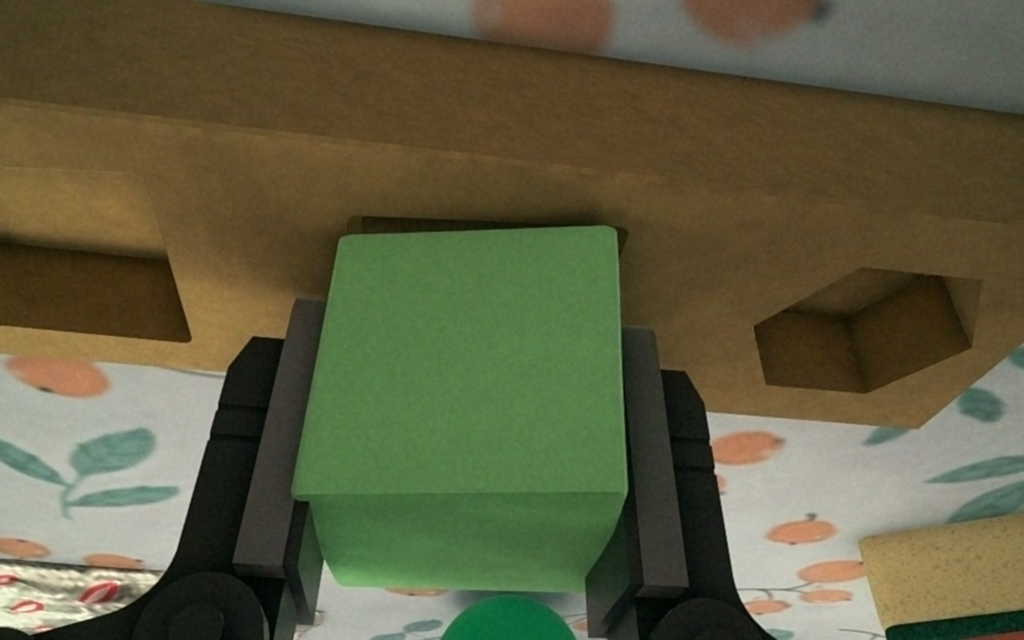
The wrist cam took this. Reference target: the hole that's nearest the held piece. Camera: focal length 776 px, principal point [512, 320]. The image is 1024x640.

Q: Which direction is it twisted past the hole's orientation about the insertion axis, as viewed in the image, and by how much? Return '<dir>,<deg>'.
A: counterclockwise,7
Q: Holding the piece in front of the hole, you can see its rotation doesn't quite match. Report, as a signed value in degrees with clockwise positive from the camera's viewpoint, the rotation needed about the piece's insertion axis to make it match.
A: +7 degrees
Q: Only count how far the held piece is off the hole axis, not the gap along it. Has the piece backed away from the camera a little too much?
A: No
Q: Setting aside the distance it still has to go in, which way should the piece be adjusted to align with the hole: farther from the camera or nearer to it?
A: Farther
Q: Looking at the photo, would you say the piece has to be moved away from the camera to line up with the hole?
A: Yes
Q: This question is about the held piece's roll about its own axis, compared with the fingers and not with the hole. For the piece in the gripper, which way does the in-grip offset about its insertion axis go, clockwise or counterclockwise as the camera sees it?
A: counterclockwise
